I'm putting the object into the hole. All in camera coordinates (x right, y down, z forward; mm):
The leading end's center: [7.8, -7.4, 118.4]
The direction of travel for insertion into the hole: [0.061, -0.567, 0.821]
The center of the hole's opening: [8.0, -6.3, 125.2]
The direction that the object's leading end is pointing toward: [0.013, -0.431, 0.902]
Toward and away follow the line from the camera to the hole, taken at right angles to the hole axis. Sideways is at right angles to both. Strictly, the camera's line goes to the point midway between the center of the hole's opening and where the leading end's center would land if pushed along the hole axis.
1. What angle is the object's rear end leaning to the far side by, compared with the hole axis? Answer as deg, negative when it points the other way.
-9

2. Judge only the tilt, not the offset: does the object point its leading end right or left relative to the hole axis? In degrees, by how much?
left, 3°

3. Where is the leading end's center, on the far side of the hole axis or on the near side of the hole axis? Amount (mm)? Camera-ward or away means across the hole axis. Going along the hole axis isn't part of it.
near side, 4.8 mm
